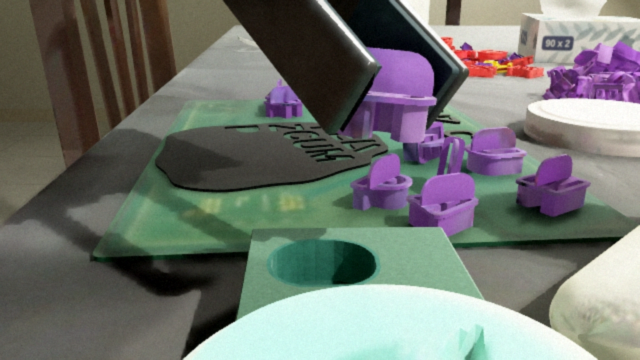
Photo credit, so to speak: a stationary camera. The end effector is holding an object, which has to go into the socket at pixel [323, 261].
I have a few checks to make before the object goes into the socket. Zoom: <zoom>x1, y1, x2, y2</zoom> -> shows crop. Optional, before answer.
<zoom>200, 20, 540, 360</zoom>
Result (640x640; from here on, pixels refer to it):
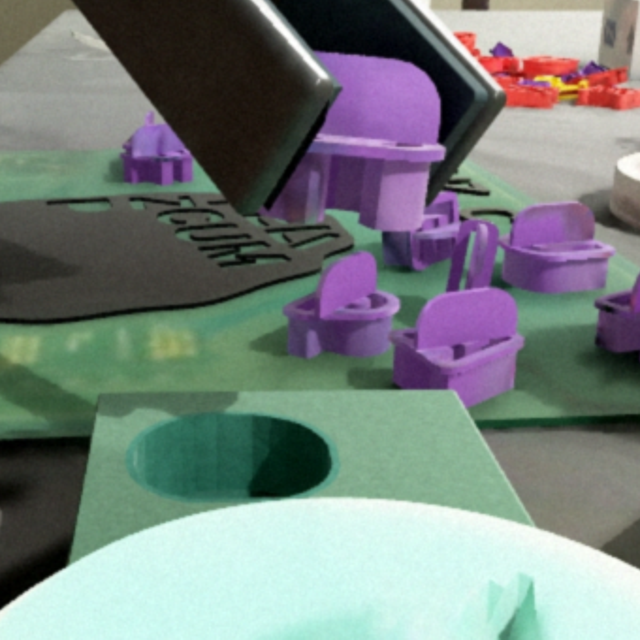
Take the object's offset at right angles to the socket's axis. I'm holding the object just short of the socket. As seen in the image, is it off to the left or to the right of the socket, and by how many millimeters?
To the right, 14.2 mm
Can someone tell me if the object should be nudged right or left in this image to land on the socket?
It should be nudged left.
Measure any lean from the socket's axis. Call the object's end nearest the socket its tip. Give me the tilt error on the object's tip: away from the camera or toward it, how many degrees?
Toward the camera, 5.4°
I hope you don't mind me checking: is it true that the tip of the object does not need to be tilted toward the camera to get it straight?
Yes
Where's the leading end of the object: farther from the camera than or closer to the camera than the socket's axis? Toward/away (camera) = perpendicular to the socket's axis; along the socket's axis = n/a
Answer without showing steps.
farther
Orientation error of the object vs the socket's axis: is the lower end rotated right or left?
left
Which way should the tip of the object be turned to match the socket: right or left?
Right
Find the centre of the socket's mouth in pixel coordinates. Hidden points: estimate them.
[233, 454]
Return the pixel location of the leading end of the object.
[334, 214]
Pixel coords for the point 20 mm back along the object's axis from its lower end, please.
[351, 76]
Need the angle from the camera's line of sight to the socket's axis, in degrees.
62.8°
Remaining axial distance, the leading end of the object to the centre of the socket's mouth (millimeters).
34.8 mm
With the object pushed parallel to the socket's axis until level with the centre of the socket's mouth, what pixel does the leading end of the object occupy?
[326, 427]
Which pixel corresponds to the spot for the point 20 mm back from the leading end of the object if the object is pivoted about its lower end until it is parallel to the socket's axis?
[340, 77]
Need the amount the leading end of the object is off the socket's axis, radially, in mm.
17.5 mm
